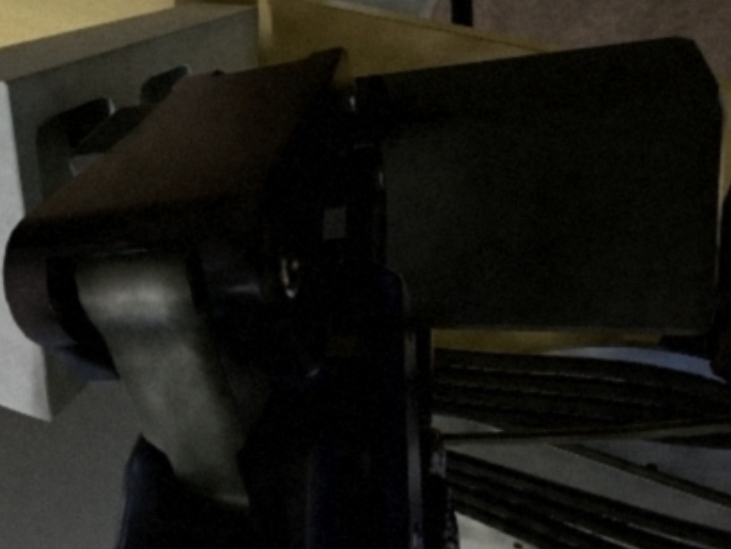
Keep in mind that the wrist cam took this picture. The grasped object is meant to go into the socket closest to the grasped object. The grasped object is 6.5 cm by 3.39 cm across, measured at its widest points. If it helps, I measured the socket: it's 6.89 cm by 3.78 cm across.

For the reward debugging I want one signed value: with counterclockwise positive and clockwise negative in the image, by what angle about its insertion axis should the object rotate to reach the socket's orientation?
-12.0°
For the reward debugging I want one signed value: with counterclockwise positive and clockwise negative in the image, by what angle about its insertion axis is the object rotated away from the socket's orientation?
12.0°
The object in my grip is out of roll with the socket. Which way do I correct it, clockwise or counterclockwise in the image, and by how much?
Clockwise, by 12.0°.
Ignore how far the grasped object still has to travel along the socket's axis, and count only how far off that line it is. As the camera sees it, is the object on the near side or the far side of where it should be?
the far side
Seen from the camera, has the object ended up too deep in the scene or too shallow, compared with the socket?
Too deep
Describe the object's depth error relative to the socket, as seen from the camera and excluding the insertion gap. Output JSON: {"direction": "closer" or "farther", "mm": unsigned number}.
{"direction": "farther", "mm": 5}
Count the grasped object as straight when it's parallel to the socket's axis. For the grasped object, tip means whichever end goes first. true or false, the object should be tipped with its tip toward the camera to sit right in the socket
true
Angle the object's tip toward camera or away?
toward
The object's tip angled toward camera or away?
away
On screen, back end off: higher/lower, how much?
Higher, 11.7°
